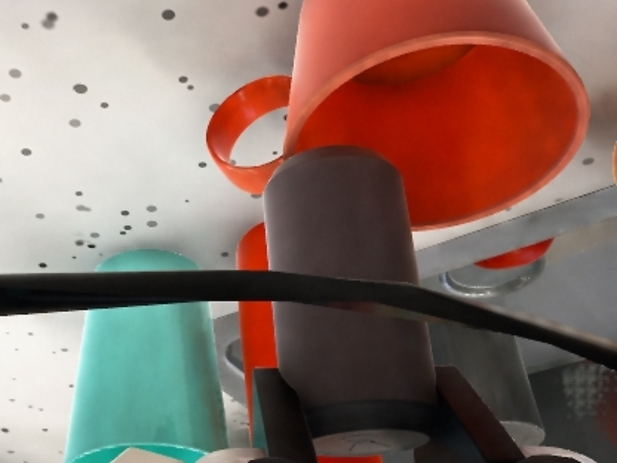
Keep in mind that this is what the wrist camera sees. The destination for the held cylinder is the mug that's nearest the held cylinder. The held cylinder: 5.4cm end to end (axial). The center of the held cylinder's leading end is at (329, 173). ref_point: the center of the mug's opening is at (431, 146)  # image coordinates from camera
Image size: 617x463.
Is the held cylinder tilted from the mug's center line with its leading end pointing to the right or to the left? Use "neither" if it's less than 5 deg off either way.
neither

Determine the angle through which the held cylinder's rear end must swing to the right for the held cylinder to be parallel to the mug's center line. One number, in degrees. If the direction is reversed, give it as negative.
2

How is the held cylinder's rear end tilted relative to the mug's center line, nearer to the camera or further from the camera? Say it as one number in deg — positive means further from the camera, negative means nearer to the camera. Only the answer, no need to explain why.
11

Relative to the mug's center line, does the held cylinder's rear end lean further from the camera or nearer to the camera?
further

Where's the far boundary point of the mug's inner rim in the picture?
(440, 225)

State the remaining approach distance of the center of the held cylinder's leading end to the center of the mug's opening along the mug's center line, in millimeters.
2.8 mm

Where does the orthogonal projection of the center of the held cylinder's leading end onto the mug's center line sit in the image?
(433, 157)

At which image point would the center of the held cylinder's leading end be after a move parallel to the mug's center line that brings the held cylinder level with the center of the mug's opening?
(328, 163)
